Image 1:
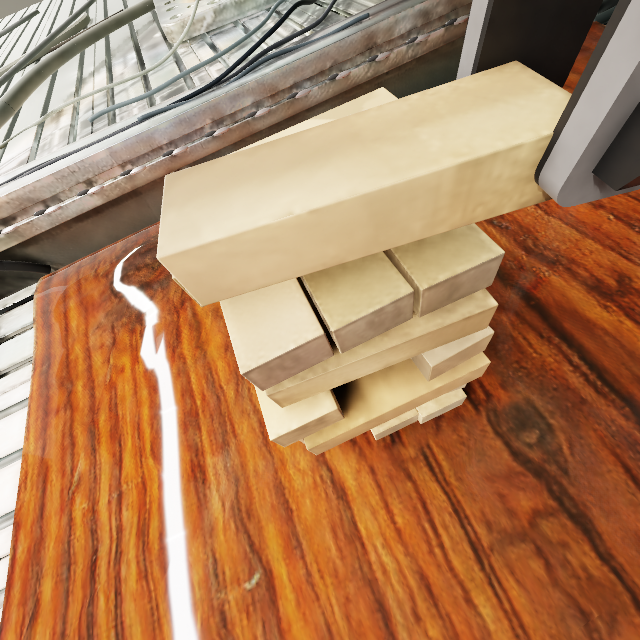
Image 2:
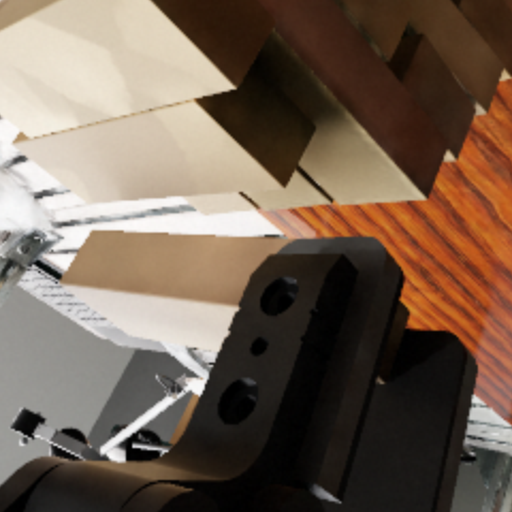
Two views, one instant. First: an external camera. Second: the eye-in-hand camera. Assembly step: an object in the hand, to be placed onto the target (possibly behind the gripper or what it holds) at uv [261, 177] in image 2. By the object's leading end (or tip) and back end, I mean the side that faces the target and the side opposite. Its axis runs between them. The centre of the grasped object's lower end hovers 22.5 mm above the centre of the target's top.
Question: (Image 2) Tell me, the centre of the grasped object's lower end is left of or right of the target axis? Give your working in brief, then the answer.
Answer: Leading end at [235, 265], target at [261, 177]
Gap along the axis ≈ 22.5 mm
Pushed straight on, it lands at [279, 180]
Its miss has a component of 17.1 px right
Scale that way ≈ 4.4 px/mm
Offset = 17.1 / 4.4 = 3.9 mm
=> right
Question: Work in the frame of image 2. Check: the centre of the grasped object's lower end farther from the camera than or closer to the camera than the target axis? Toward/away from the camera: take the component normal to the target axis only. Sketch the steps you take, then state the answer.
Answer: Image 2: leading end at [235, 265], target at [261, 177]
Image 1: leading end at [359, 215], target at [351, 280]
Let g be the gap along the axis, d the offset away from image 2's camera, and s the offset to the right in image 2
s ≈ 3.9 mm
In image 2 it looks 19.1 mm out along the axis: 0.9 g + 0.43 d - 0.01 s = 19.1
In image 1 it looks 13.5 mm out along the axis: 0.62 g - 0.57 d - 0.53 s = 13.5
Solving: g = 22.6 mm, d = -2.8 mm
=> closer
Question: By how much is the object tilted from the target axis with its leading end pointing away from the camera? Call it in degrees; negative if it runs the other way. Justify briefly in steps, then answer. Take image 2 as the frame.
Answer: If it were straight, the object would be seen about 71° from end-on
It's seen about 70° from end-on
Its back end leans 71 - 70 = 1° closer to the camera, so its leading end points farther from the camera
=> 1
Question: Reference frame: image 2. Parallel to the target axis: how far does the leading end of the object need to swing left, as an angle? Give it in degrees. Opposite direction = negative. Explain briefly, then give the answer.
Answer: Leading end at [235, 265]
10 mm back along its center line: [214, 307]
If it were straight, that would be at [213, 307]
The difference has a component of 1.0 px right
At about 4.88 px/mm, that's 1.0 / 4.88 = 0.2 mm
Its back end leans asin(0.2 / 10) = 1° that way, so its leading end points left
=> -1
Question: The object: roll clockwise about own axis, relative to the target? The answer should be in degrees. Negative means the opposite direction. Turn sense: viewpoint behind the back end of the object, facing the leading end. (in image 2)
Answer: 5
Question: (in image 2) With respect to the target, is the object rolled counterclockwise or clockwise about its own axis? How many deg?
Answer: clockwise, 5°
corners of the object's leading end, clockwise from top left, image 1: [200, 229], [495, 135], [562, 197], [201, 307]
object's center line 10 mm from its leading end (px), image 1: [355, 173]
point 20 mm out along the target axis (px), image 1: [340, 227]
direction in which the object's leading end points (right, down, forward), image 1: [0.19, 0.51, 0.84]
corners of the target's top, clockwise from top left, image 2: [190, 146], [266, 137], [333, 209], [257, 210]
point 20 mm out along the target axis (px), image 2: [222, 251]
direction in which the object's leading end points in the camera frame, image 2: [0.37, -0.79, 0.49]
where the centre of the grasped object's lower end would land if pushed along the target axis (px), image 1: [368, 278]
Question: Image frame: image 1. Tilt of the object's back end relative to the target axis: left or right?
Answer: right
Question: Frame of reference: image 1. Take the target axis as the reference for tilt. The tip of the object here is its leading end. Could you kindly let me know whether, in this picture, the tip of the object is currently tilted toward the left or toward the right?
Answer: The tip is tilted toward the left.
